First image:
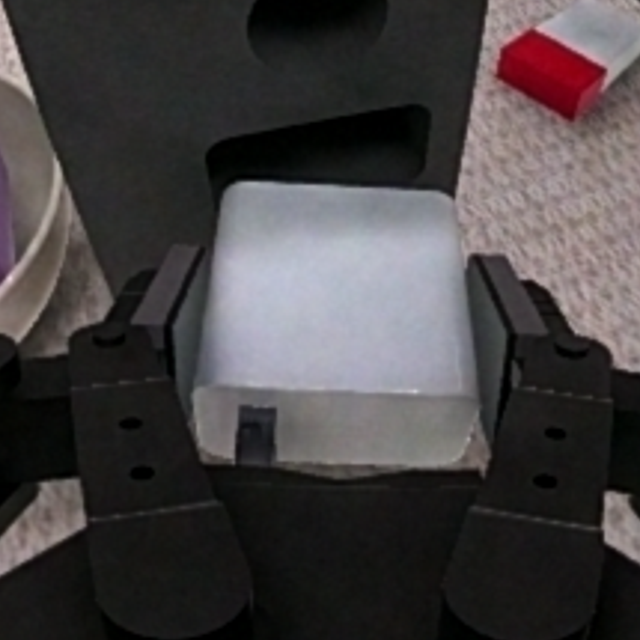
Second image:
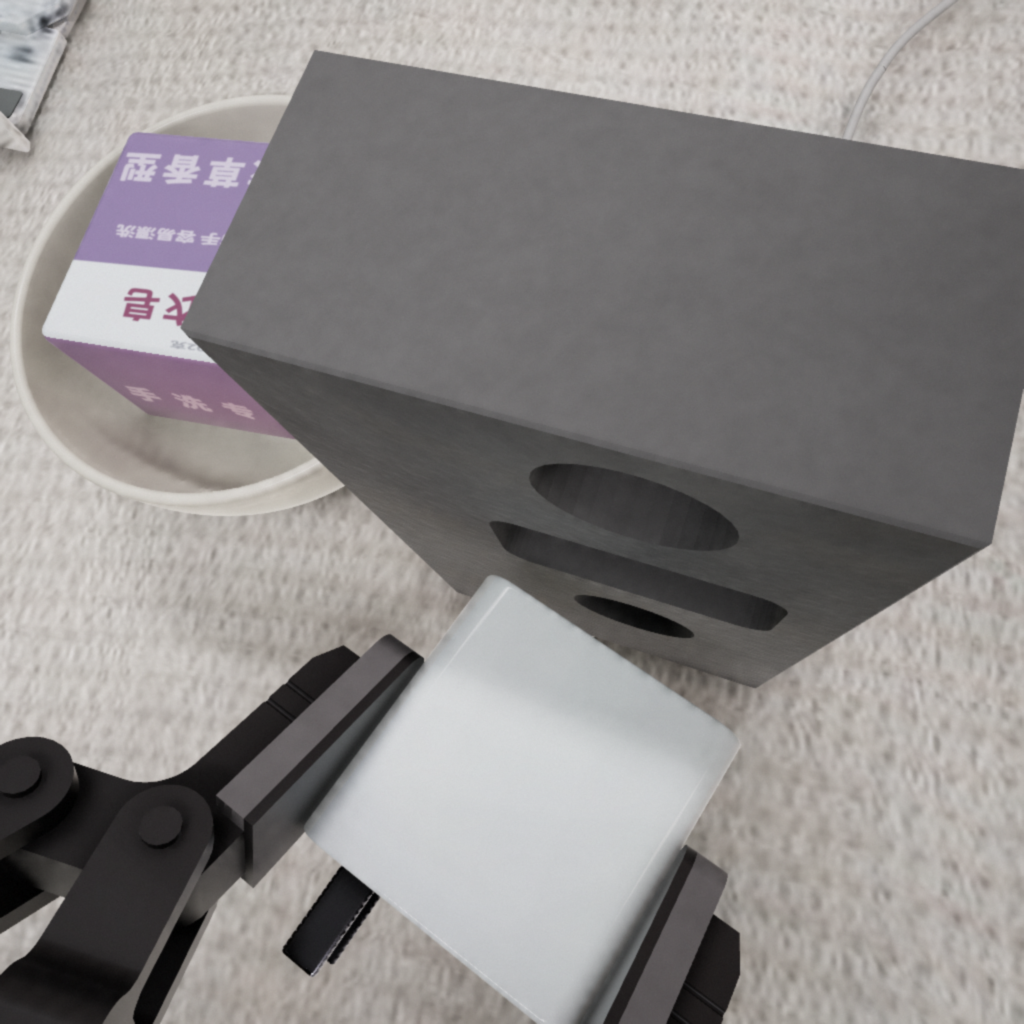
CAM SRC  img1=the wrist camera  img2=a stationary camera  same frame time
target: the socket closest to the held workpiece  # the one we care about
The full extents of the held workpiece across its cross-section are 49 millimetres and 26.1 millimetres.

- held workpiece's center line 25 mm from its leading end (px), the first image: (336, 322)
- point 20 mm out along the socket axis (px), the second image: (597, 690)
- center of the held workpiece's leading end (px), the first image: (337, 229)
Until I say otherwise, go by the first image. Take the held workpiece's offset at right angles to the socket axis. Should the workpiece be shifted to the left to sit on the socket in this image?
No
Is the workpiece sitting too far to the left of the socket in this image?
Yes
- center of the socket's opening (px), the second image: (632, 577)
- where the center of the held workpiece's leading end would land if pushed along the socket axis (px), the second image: (631, 583)
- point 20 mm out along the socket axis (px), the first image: (344, 234)
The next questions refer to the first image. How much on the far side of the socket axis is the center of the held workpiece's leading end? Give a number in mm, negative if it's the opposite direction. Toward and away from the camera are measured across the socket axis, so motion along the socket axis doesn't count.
+5
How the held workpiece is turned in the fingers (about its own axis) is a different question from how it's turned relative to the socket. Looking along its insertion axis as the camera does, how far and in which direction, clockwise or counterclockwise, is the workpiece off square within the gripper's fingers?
It's 2° clockwise off square in the fingers.
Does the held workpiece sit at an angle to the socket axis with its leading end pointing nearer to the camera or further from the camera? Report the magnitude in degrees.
further, 11°
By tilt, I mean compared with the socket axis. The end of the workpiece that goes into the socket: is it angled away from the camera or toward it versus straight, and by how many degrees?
Away from the camera, 11°
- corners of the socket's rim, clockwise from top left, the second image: (483, 515), (794, 607), (766, 634), (507, 555)
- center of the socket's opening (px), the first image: (321, 162)
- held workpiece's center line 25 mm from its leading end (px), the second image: (523, 790)
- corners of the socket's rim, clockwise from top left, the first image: (201, 142), (433, 99), (423, 180), (216, 222)
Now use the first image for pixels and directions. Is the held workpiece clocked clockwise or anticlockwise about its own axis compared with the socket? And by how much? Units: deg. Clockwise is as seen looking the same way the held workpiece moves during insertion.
clockwise, 4°
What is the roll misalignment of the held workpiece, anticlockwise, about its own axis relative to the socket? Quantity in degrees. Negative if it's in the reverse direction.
-4
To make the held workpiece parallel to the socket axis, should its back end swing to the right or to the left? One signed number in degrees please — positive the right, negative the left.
+13
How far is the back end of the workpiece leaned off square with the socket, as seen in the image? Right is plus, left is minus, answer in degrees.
-13°
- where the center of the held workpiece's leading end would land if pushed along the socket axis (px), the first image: (320, 177)
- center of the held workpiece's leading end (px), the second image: (606, 665)
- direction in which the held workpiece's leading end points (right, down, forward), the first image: [0.01, -0.69, 0.73]
